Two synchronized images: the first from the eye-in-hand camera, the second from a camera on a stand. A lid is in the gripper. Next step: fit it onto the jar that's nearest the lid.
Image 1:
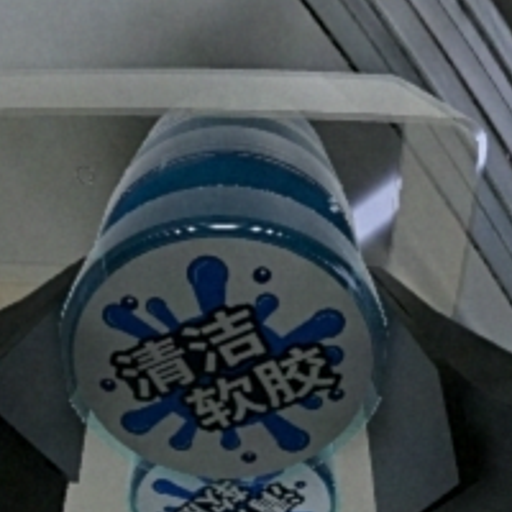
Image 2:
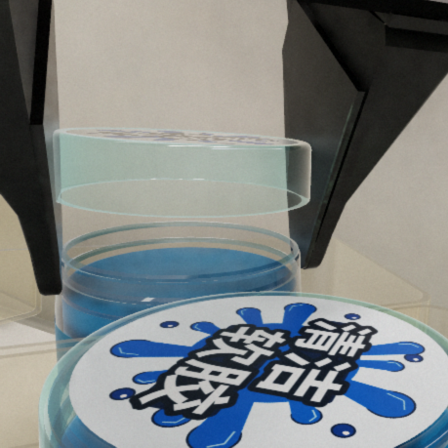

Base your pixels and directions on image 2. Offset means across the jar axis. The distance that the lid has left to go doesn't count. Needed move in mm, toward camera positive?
-3.1 mm

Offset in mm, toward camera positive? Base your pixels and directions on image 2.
3.1 mm
